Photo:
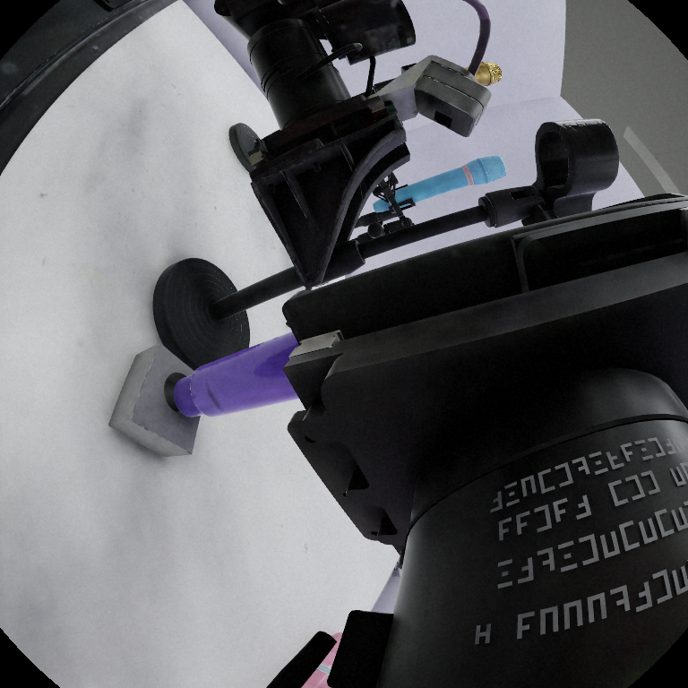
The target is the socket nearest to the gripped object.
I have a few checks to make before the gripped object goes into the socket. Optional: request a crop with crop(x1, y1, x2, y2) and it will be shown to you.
crop(120, 340, 270, 490)
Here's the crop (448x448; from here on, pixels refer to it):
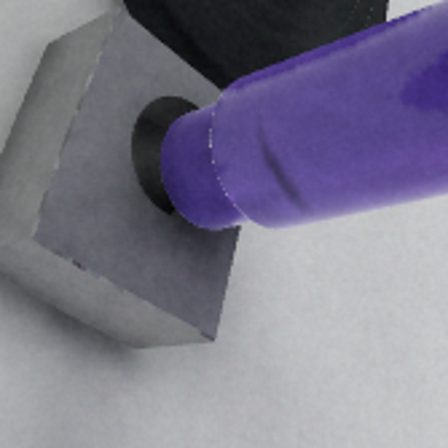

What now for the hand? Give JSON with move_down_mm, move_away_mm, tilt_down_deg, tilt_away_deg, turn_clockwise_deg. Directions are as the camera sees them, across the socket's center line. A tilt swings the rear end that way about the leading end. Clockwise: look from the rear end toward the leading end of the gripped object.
{"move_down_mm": -4.3, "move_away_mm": -1.5, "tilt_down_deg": 0, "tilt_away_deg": 0, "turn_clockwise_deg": 0}
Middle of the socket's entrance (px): (180, 157)
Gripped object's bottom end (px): (203, 171)
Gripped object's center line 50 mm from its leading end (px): (378, 119)
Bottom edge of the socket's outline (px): (198, 217)
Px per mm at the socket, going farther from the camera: 3.4
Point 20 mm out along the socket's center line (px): (240, 138)
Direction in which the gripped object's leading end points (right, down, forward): [-0.91, 0.28, 0.30]
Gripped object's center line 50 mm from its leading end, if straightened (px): (377, 121)
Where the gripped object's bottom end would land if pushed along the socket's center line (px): (190, 175)
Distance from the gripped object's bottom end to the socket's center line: 4.5 mm
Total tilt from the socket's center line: 0°
